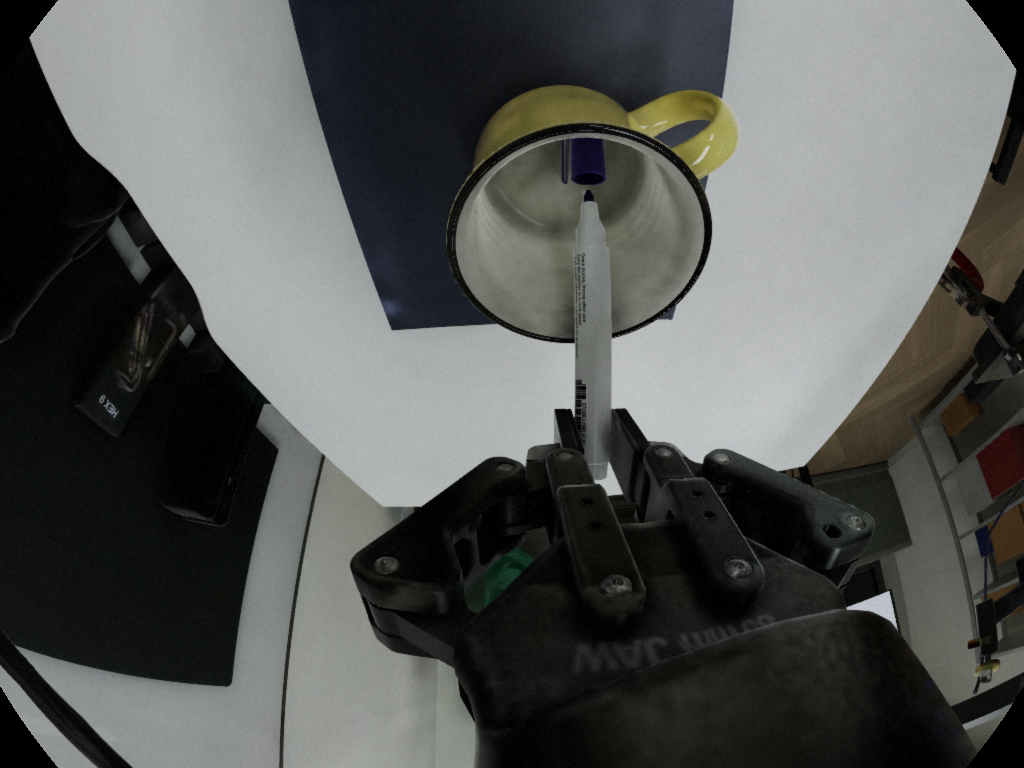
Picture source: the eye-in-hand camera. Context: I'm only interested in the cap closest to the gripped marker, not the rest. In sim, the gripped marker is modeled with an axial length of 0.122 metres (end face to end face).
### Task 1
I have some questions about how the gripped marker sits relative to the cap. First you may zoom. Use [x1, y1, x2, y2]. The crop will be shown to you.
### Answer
[530, 140, 640, 250]
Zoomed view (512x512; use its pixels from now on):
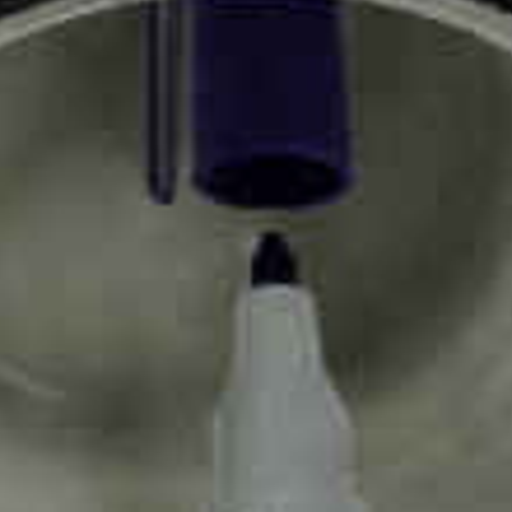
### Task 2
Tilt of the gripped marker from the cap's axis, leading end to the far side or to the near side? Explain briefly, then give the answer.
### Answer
If it were straight, the gripped marker would be seen about 68° from end-on
It's seen about 62° from end-on
Its back end leans 68 - 62 = 6° to the near side, so its leading end points to the far side
Final answer: Far side
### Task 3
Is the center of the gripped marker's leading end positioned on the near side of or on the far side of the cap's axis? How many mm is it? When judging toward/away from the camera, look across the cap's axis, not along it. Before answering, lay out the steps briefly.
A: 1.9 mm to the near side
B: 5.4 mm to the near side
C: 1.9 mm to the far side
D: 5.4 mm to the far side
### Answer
Leading end at [271, 232], cap at [272, 182]
Gap along the axis ≈ 4.5 mm
Pushed straight in, it lands at [270, 189]
Its miss has a component of 7.7 px to the far side
Scale that way ≈ 4.09 px/mm
Offset = 7.7 / 4.09 = 1.9 mm
Final answer: C
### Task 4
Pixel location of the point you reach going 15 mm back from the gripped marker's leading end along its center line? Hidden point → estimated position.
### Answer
[279, 374]
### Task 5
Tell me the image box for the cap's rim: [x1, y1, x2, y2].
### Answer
[202, 154, 343, 208]
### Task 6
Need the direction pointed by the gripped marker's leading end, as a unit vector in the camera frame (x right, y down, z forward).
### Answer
[0.01, -1.00, 0.02]
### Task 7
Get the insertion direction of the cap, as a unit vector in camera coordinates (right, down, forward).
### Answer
[0.01, -1.00, -0.09]
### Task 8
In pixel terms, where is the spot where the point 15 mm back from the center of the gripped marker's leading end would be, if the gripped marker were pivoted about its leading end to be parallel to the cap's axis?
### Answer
[276, 380]
